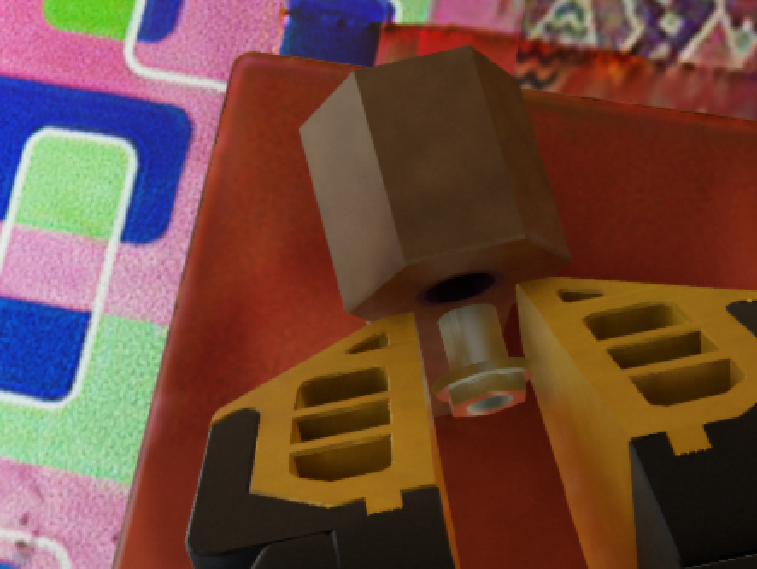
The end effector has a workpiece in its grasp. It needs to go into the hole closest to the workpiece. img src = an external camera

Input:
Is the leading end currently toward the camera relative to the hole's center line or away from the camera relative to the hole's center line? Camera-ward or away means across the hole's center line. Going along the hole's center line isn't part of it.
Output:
Away
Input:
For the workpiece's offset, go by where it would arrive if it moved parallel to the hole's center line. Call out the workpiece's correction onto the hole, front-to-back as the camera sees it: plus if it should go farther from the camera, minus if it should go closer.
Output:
-2.7 mm
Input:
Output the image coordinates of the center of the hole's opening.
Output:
(459, 288)
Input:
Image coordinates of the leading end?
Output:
(466, 314)
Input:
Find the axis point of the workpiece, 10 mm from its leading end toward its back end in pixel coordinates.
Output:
(484, 383)
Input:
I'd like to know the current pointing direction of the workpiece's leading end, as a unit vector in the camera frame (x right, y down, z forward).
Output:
[-0.21, -0.93, 0.30]
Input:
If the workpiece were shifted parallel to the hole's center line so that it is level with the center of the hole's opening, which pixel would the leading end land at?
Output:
(461, 294)
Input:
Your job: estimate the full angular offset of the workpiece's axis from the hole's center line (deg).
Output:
1°
